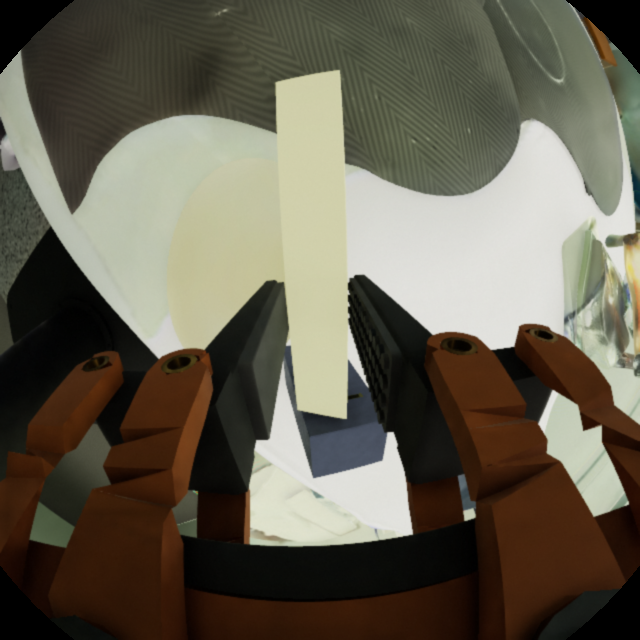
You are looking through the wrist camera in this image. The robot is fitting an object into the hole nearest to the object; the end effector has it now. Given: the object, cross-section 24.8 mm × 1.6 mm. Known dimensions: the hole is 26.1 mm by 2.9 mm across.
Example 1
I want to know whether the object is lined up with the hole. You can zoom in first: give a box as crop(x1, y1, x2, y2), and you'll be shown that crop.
crop(180, 220, 470, 510)
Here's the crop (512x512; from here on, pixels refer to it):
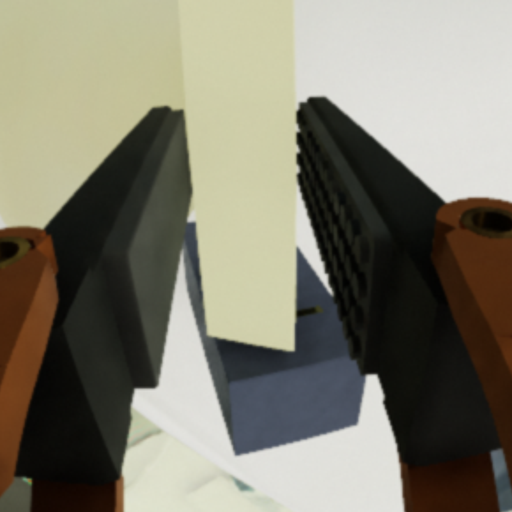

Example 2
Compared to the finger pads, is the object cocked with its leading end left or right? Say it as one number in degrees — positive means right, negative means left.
-1

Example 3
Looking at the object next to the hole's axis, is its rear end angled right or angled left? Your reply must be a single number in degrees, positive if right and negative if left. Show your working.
Leading end at (250, 342)
50 mm back along its center line: (242, 174)
If it were straight, that would be at (244, 175)
The difference has a component of 1.9 px left
At about 4.43 px/mm, that's 1.9 / 4.43 = 0.4 mm
Its rear end leans asin(0.4 / 50) = 0° that way
=> 0

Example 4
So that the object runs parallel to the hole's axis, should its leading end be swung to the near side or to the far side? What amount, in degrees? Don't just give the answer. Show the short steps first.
Leading end at (250, 342)
50 mm back along its center line: (242, 174)
If it were straight, that would be at (244, 175)
The difference has a component of 0.5 px to the far side
At about 1.71 px/mm, that's 0.5 / 1.71 = 0.3 mm
Its rear end leans asin(0.3 / 50) = 0° that way
=> 0°

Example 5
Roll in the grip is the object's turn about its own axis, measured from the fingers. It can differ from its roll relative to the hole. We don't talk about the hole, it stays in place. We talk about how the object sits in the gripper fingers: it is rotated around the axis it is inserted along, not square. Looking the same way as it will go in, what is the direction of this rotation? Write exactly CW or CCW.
CW

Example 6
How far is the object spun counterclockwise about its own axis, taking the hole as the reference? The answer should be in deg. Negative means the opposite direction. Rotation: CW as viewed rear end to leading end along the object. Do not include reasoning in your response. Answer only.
-33

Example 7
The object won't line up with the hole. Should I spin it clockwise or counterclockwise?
Spin it 33° counterclockwise.

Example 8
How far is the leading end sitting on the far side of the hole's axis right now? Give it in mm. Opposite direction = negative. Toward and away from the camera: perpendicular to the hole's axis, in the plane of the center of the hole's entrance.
-15.0

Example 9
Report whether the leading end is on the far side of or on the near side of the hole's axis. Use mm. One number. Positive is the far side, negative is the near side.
-15.0

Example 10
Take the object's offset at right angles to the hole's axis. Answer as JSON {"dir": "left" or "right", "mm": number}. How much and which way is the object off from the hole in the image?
{"dir": "left", "mm": 7.6}

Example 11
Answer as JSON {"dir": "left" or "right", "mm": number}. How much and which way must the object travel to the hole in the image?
{"dir": "right", "mm": 7.6}

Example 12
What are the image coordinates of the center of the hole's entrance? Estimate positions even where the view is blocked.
(276, 318)

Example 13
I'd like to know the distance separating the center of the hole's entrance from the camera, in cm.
15.1 cm

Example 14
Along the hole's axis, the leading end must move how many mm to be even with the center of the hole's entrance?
3.5 mm

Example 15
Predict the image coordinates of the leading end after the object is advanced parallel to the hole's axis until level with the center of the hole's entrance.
(250, 351)

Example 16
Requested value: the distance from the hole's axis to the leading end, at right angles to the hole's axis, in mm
16.8 mm
